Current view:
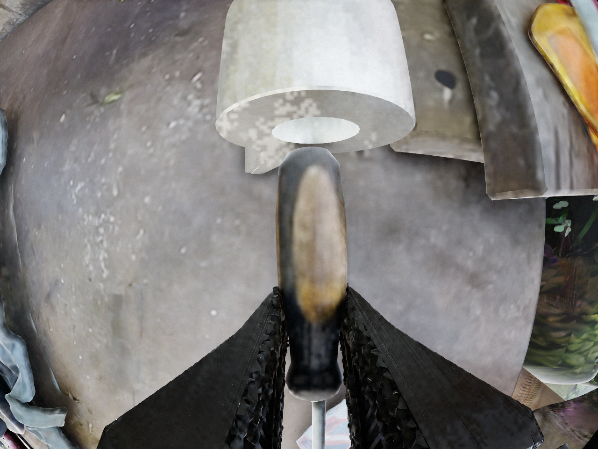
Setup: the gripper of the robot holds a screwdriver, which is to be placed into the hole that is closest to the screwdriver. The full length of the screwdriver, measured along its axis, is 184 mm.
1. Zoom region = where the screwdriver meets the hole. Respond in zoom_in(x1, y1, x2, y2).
zoom_in(100, 60, 450, 410)
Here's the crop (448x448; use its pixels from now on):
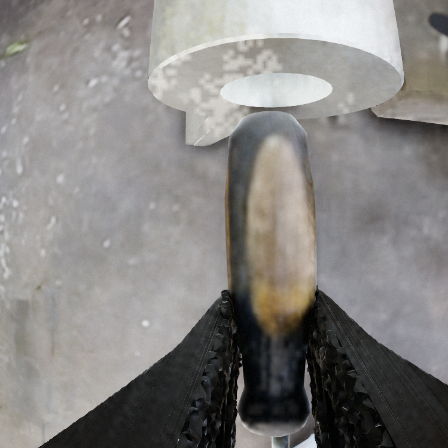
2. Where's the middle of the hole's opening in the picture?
[276, 92]
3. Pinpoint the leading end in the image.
[267, 116]
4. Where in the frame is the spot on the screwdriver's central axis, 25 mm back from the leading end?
[270, 206]
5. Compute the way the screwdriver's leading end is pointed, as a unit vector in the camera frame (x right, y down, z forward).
[-0.02, -1.00, 0.07]
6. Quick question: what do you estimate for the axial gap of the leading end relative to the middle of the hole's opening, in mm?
2
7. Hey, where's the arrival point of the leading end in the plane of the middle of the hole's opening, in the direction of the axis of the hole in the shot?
[267, 109]
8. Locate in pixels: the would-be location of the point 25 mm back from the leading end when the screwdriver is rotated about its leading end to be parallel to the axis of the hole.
[269, 207]
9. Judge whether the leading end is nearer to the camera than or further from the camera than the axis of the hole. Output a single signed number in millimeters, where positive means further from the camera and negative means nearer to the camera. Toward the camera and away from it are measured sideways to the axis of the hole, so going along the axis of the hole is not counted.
15
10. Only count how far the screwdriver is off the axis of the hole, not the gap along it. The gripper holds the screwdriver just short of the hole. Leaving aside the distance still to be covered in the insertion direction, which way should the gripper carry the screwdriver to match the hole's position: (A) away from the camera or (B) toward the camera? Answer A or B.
B
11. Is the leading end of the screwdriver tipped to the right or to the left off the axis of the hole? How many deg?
1 degree left
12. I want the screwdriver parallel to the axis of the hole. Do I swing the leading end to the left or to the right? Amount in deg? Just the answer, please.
1 degree right
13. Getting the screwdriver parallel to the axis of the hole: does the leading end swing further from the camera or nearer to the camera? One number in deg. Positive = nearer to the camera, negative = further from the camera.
6
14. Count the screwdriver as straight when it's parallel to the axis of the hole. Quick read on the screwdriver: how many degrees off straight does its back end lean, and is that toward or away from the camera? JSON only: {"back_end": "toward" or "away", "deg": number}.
{"back_end": "toward", "deg": 6}
